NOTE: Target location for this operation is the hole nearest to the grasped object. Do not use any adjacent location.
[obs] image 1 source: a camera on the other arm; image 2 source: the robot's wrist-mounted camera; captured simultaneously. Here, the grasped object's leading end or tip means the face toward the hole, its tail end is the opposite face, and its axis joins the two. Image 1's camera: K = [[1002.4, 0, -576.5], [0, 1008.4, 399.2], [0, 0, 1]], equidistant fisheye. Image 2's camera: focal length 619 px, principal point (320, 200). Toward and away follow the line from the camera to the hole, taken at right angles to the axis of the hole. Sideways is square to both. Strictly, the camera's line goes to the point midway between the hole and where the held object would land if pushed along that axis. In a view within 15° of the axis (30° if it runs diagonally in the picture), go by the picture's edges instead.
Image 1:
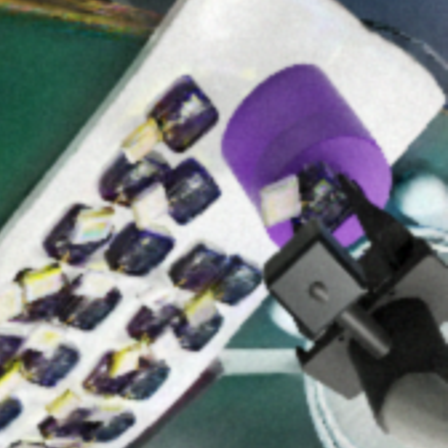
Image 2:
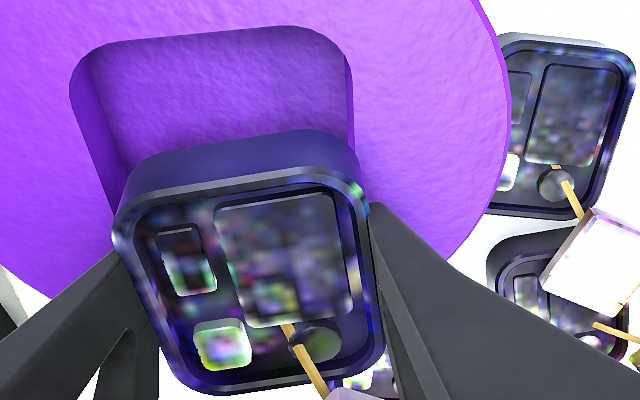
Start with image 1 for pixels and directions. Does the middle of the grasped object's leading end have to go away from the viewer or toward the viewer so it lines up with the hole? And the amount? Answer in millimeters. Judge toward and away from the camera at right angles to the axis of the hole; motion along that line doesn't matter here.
away, 15.7 mm

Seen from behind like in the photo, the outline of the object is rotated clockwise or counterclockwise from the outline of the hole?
counterclockwise

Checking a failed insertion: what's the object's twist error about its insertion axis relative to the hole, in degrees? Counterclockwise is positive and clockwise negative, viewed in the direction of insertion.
4°

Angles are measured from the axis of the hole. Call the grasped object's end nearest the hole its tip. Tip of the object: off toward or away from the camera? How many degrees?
Toward, 5°
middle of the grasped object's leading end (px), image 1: (314, 192)
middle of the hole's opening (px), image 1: (329, 199)
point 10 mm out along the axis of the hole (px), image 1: (335, 210)
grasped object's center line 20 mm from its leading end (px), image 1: (327, 216)
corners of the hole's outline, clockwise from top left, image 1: (285, 201), (333, 156), (371, 198), (324, 240)
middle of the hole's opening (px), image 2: (229, 175)
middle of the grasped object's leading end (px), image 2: (262, 250)
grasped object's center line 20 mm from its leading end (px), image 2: (260, 333)
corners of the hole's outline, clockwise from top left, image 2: (48, 47), (350, 18), (359, 266), (142, 289)
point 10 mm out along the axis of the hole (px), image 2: (227, 215)
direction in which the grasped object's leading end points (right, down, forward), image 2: [-0.07, -0.58, 0.81]
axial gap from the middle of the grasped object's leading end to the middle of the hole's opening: 2.1 mm
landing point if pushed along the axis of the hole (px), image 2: (261, 242)
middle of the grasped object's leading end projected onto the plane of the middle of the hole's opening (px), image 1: (312, 190)
